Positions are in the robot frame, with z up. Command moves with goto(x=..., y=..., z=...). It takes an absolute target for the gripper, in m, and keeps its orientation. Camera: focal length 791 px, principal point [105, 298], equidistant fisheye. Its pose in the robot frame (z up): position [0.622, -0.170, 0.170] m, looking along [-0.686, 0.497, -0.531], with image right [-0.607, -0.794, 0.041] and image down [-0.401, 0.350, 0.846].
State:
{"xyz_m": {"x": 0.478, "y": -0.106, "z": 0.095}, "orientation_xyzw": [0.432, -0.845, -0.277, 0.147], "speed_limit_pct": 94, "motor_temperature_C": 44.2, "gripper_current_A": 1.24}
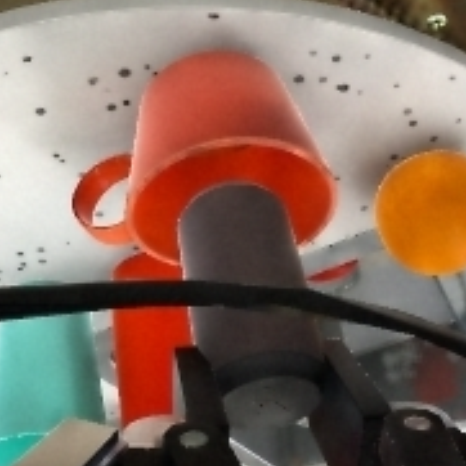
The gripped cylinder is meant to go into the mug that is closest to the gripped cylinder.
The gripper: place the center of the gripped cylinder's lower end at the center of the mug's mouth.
goto(x=0.465, y=-0.101, z=0.084)
